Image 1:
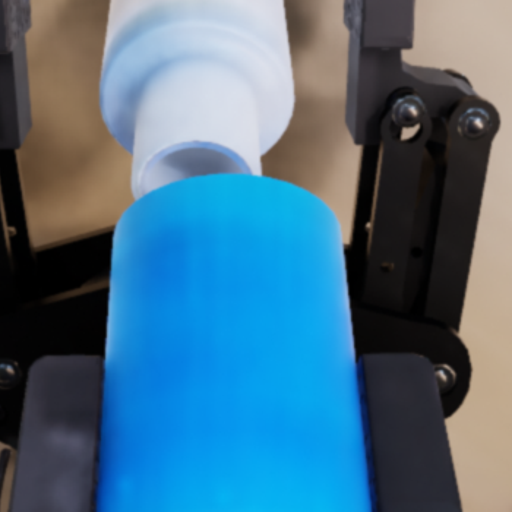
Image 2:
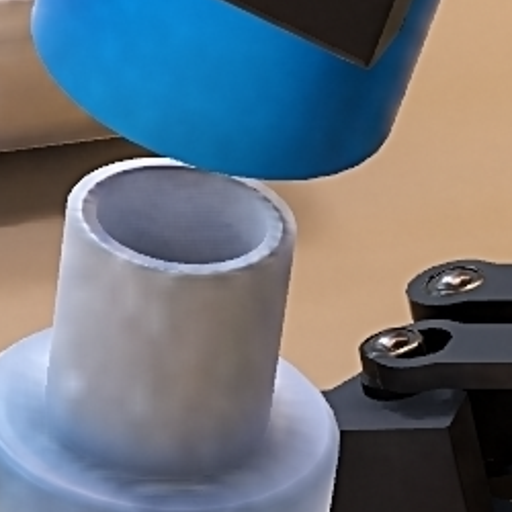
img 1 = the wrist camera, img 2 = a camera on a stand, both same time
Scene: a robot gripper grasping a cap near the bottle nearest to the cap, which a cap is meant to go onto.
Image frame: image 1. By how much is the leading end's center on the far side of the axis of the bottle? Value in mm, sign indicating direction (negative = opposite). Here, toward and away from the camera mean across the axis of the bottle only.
0
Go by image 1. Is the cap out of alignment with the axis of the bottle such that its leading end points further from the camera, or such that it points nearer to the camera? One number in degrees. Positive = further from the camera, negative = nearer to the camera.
-10
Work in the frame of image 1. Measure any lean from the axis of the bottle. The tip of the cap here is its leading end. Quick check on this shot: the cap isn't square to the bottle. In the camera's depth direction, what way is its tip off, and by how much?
Toward the camera, 10°
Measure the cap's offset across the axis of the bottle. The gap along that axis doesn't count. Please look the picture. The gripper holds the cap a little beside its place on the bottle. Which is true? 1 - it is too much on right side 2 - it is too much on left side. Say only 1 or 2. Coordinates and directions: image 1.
1
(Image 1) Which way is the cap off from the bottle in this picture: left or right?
right
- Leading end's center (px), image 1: (227, 244)
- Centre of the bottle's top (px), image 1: (196, 185)
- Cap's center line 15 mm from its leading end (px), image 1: (230, 363)
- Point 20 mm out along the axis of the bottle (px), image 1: (196, 310)
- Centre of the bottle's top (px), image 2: (182, 217)
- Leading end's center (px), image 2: (214, 64)
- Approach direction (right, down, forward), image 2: [-0.14, 0.85, 0.51]
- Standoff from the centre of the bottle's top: 10 mm
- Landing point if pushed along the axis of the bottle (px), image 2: (196, 193)
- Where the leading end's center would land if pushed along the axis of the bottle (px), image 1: (225, 183)
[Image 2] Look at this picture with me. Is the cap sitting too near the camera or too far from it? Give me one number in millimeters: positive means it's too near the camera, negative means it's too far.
-3 mm
